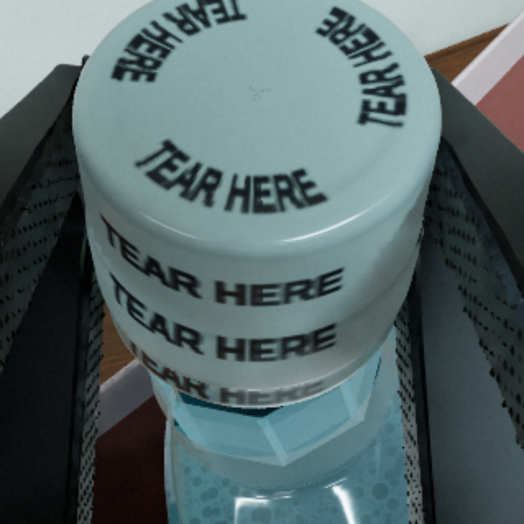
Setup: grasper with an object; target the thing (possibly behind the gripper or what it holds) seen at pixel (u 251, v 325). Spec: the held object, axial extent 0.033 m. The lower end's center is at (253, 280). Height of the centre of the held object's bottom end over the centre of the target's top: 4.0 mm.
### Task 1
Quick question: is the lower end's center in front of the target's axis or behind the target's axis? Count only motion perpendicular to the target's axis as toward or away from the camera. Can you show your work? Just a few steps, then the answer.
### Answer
Lower end at (253, 280), target at (251, 325)
Gap along the axis ≈ 4.0 mm
Pushed straight on, it lands at (261, 298)
Its miss has a component of 21.5 px away from the viewer
Scale that way ≈ 7.28 px/mm
Offset = 21.5 / 7.28 = 3.0 mm
Answer: Behind

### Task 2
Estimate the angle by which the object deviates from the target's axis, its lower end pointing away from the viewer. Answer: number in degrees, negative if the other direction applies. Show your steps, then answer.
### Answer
Lower end at (253, 280)
30 mm back along its center line: (256, 110)
If it were straight, that would be at (179, 96)
The difference has a component of 34.0 px toward the viewer
At about 7.99 px/mm, that's 34.0 / 7.99 = 4.3 mm
Its rear end leans asin(4.3 / 30) = 8° that way, so its lower end points away from the viewer
Answer: 8

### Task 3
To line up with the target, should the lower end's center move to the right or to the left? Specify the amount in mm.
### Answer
Left, 2.2 mm

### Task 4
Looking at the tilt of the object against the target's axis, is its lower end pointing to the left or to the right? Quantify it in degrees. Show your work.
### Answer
Lower end at (253, 280)
30 mm back along its center line: (256, 110)
If it were straight, that would be at (179, 96)
The difference has a component of 64.8 px to the right
At about 11.67 px/mm, that's 64.8 / 11.67 = 5.6 mm
Its rear end leans asin(5.6 / 30) = 11° that way, so its lower end points to the left
Answer: Left, 11 degrees
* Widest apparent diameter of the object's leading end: 293 px
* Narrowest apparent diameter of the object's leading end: 243 px
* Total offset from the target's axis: 3.7 mm
